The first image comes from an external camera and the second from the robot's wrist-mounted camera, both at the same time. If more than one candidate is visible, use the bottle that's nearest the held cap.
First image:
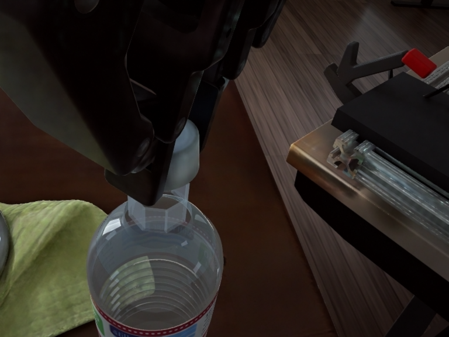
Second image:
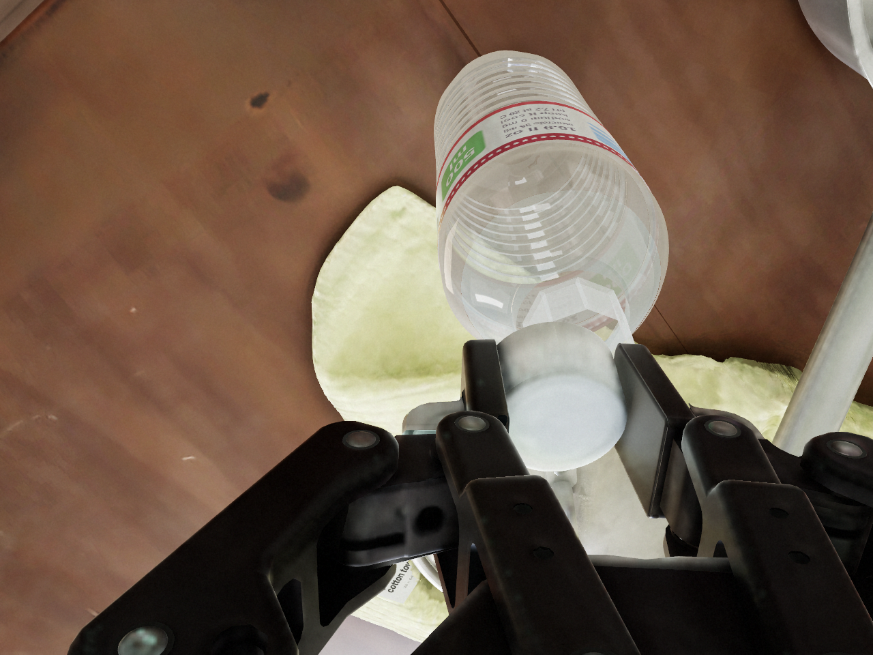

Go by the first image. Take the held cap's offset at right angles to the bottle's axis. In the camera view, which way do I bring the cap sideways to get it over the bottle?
To the left
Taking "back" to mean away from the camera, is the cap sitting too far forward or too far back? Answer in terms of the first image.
too far back
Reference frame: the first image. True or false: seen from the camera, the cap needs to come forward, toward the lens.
True
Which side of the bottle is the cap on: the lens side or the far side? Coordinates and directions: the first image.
the far side
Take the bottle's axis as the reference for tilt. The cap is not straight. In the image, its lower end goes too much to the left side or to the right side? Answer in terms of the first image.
right
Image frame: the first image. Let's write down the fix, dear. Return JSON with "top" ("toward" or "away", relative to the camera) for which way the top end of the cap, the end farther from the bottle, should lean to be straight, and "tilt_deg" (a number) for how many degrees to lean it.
{"top": "toward", "tilt_deg": 2}
